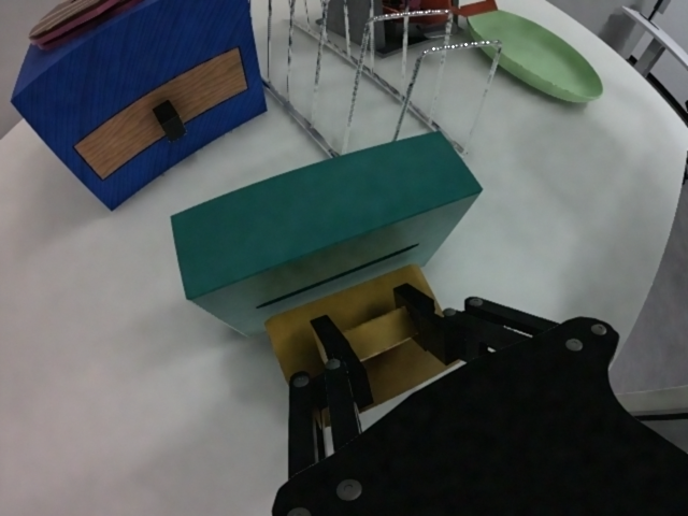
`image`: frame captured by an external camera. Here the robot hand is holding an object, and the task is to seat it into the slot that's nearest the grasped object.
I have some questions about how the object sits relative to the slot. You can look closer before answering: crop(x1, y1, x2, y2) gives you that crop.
crop(220, 160, 530, 470)
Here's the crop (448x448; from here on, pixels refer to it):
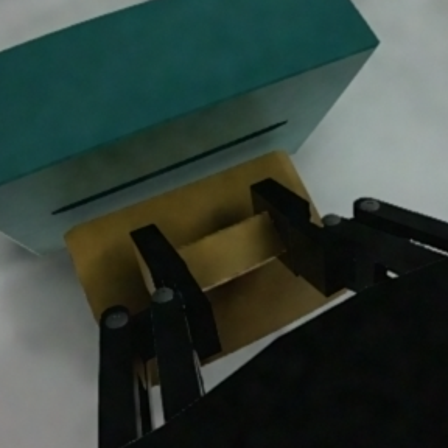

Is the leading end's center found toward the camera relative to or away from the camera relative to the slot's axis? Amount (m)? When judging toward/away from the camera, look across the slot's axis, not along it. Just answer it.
0.0076 m away

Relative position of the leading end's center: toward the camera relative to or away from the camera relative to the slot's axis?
Away
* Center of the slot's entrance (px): (175, 166)

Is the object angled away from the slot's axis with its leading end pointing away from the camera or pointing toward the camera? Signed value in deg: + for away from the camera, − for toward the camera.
1
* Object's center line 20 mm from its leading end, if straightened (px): (208, 252)

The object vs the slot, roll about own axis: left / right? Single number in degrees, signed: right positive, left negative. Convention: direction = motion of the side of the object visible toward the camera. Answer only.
4
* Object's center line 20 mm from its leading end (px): (208, 252)
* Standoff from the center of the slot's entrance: 0.0044 m
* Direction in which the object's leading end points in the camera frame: [-0.40, -0.85, 0.34]
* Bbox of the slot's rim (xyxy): [49, 118, 289, 216]
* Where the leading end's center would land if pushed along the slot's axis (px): (173, 175)
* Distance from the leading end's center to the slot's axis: 0.0078 m
